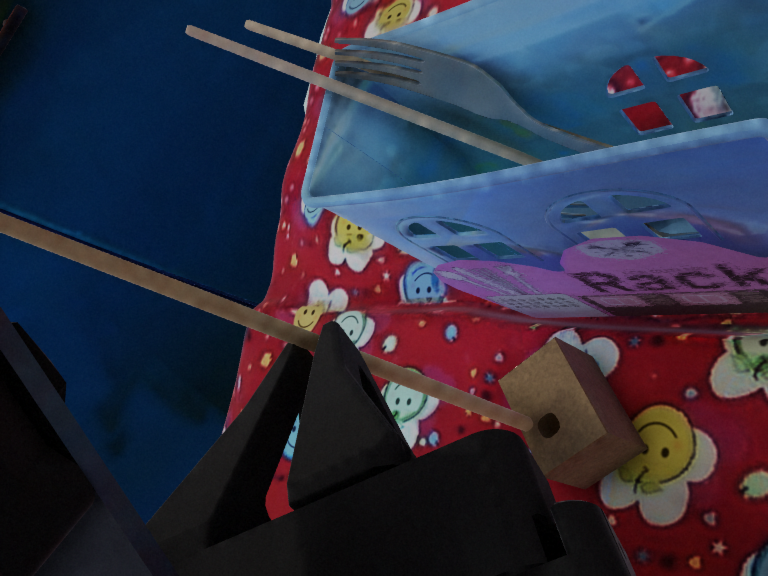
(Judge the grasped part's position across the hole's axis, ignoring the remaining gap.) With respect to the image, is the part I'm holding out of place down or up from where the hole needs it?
down
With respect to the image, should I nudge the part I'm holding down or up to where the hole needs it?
up
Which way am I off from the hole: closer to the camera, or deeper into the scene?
Deeper into the scene.
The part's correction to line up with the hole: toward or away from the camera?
Toward
